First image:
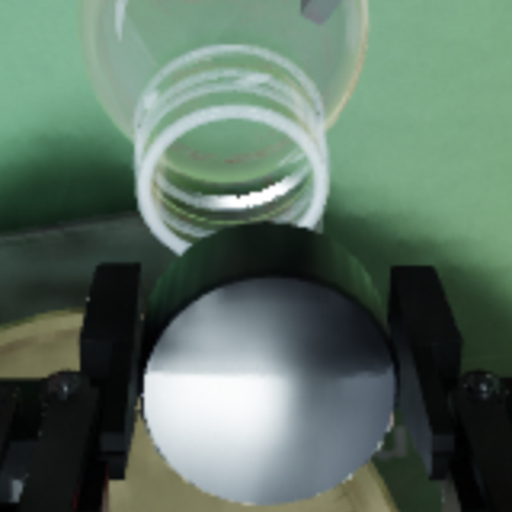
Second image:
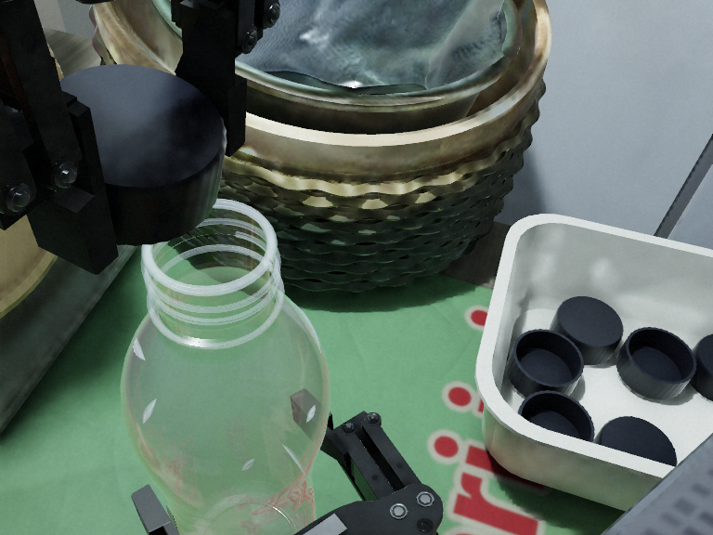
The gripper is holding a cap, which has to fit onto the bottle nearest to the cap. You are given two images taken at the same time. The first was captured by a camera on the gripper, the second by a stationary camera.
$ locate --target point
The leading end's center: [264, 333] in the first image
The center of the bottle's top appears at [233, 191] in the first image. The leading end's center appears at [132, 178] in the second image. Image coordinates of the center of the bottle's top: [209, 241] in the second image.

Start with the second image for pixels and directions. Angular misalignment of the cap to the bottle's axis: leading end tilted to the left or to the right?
left
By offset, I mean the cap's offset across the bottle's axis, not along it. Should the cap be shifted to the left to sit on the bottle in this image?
No
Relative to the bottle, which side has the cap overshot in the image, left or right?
Left
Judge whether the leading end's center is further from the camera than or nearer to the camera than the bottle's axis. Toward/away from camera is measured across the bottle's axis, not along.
further
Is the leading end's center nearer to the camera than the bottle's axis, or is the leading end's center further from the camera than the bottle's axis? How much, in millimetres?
8.0 mm further
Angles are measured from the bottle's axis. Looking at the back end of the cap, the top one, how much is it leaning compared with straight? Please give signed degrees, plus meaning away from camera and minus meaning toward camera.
-8.0°
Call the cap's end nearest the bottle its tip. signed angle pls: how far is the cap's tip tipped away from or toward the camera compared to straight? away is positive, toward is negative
+8.0°
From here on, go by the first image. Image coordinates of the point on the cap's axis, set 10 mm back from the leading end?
[267, 366]
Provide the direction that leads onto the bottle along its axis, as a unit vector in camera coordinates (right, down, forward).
[-0.06, -0.42, 0.91]
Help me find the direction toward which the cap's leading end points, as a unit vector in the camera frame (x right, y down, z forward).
[-0.05, -0.21, 0.98]
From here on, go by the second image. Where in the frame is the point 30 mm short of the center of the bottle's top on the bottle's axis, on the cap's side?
[198, 145]
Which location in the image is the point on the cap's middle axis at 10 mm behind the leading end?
[132, 147]
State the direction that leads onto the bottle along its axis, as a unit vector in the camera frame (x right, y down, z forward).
[-0.07, 0.68, 0.73]
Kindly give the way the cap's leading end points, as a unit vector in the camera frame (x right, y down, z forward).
[-0.27, 0.59, 0.76]
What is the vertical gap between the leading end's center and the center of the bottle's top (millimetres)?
16.6
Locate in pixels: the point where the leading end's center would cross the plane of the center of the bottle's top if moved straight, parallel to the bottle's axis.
[143, 229]
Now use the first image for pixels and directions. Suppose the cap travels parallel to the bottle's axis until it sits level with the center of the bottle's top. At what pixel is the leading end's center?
[258, 269]
